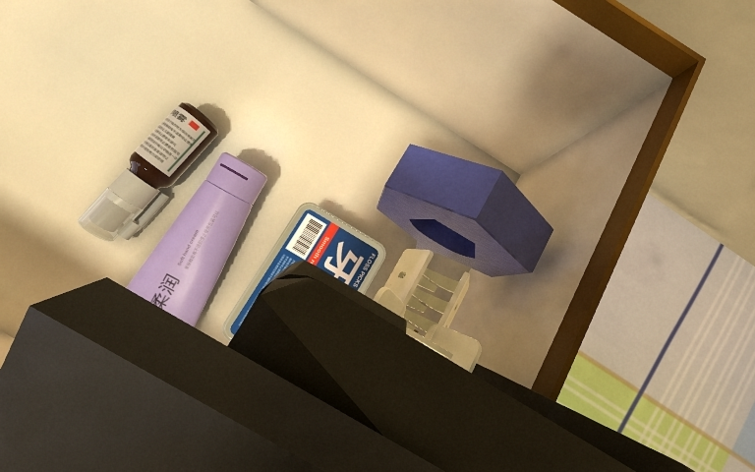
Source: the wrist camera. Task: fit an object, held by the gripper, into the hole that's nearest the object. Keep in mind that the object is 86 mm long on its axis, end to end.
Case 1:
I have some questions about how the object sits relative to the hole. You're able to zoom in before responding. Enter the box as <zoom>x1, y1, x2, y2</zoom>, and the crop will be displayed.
<zoom>360, 200, 530, 370</zoom>
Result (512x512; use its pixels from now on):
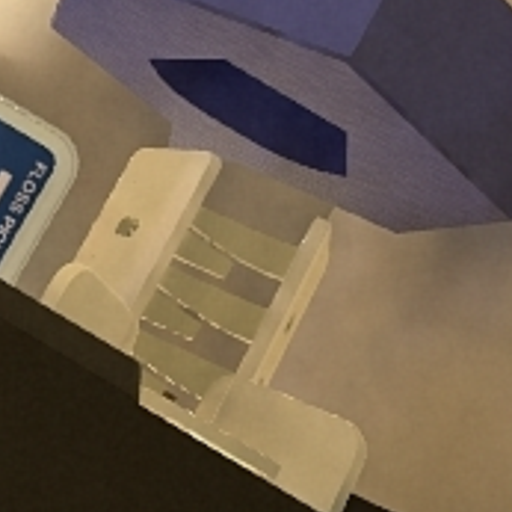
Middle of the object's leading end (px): (242, 197)
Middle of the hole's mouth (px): (255, 113)
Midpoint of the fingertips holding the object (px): (146, 452)
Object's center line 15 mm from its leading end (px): (195, 287)
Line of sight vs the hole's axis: 75°
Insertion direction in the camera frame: [0.50, -0.84, 0.18]
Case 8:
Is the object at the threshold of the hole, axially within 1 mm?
No
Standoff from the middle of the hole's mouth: 12.1 mm
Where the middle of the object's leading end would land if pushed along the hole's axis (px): (281, 128)
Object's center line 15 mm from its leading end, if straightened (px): (193, 287)
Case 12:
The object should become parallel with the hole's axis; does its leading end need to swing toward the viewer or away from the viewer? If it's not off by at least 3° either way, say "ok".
Toward
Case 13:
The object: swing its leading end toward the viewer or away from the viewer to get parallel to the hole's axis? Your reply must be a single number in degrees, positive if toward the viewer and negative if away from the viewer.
4
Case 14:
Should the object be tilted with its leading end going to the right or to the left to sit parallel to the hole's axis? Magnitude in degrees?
1° right
